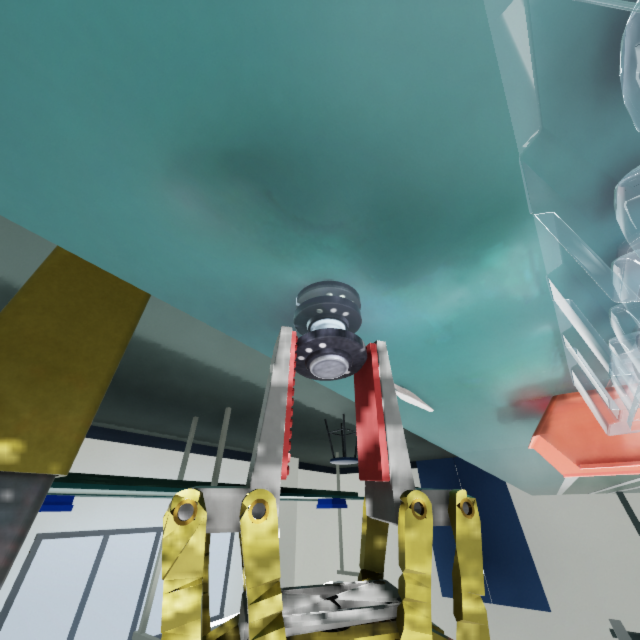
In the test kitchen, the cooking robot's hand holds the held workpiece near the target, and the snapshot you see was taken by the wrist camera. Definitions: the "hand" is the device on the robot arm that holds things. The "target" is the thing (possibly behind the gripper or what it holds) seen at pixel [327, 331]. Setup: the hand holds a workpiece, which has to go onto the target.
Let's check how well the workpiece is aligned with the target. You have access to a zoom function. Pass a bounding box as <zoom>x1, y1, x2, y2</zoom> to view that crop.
<zoom>270, 280, 380, 390</zoom>
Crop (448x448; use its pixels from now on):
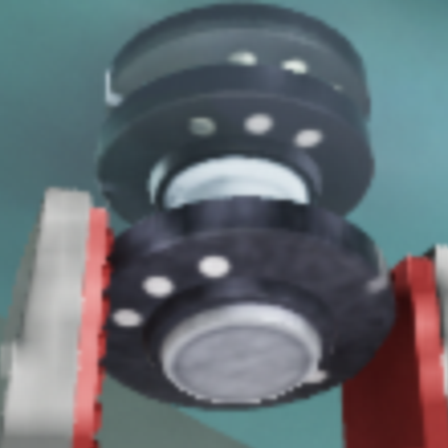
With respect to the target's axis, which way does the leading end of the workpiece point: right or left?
left
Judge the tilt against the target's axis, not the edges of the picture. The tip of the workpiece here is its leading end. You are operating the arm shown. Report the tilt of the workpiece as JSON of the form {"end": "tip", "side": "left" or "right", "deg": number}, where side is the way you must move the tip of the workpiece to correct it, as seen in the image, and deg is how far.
{"end": "tip", "side": "right", "deg": 2}
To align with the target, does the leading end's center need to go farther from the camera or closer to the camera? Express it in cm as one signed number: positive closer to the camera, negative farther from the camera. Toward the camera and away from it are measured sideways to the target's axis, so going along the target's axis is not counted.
-0.29
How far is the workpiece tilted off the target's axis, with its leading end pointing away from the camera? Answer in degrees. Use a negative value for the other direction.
8
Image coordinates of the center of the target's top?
(236, 211)
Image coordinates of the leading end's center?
(236, 294)
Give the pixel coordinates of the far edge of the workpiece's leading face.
(240, 376)
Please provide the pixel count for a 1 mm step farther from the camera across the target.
4.2
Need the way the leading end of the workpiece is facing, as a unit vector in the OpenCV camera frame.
[-0.03, -0.73, 0.68]
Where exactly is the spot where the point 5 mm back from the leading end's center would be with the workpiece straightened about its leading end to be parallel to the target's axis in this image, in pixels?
(238, 332)
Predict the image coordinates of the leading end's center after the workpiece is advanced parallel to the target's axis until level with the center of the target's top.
(234, 198)
